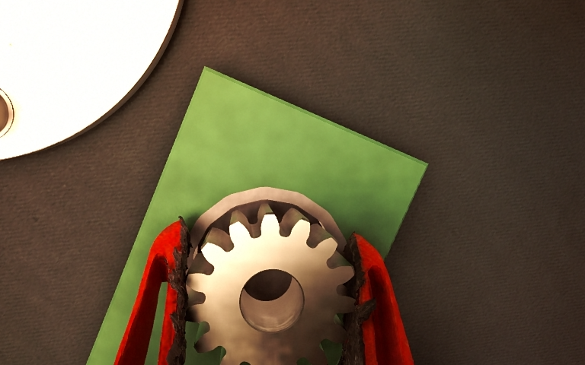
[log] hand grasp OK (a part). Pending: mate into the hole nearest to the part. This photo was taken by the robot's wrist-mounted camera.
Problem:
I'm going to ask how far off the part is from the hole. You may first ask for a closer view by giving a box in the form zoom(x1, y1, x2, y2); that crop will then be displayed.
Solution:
zoom(110, 75, 400, 365)
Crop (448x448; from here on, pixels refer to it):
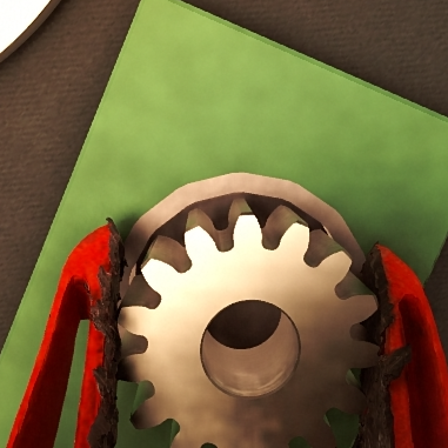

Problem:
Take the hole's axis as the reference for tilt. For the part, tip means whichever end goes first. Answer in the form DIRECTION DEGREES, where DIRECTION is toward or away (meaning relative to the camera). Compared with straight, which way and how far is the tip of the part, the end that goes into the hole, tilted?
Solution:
away 6

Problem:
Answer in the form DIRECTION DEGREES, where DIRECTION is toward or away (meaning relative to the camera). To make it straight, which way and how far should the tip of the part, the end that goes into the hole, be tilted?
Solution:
toward 6

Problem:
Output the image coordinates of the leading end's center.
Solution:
(242, 309)

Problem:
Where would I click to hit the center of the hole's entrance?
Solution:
(241, 303)

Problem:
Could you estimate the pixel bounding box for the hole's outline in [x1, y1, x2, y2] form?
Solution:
[127, 193, 352, 409]

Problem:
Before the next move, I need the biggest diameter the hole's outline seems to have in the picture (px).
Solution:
226 px

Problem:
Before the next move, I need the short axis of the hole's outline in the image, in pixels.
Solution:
215 px

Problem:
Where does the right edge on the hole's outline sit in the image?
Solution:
(352, 284)

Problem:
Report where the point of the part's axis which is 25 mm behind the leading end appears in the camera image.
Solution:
(250, 348)

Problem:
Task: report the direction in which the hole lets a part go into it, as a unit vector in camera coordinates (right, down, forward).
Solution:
[-0.11, -0.14, 0.98]

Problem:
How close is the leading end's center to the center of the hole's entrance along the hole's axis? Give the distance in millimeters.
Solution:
2.7 mm

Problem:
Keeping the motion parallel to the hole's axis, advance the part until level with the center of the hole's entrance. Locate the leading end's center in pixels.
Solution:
(241, 304)

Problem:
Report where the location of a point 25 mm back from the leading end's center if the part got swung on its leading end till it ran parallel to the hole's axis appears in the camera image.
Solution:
(250, 364)

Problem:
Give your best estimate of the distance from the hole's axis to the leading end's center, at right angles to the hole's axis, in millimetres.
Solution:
0.3 mm
